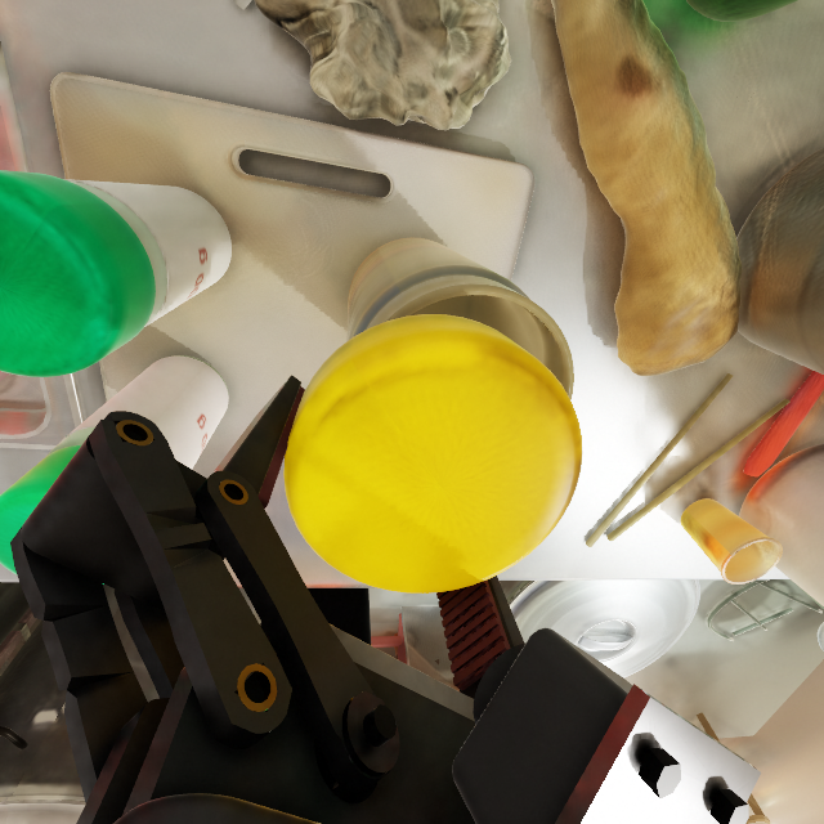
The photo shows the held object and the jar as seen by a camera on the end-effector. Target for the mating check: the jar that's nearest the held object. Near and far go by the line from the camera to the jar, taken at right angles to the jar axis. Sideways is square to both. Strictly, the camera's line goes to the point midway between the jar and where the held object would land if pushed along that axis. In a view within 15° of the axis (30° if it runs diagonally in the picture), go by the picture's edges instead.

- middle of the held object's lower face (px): [426, 443]
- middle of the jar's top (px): [466, 401]
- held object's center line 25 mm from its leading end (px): [439, 481]
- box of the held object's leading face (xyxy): [295, 313, 549, 543]
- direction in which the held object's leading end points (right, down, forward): [-0.12, -0.40, 0.91]
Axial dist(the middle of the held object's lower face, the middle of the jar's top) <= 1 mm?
no
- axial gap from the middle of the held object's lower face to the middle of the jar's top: 14.1 mm
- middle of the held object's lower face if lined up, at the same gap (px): [475, 418]
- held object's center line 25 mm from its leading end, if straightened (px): [439, 485]
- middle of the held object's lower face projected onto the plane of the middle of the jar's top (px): [420, 424]
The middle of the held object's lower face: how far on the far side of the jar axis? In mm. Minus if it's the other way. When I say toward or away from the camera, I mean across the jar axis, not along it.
1.4
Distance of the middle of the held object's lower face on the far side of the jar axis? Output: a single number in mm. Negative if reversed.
1.4
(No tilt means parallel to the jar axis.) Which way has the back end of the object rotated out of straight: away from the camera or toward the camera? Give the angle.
Toward the camera, 3°
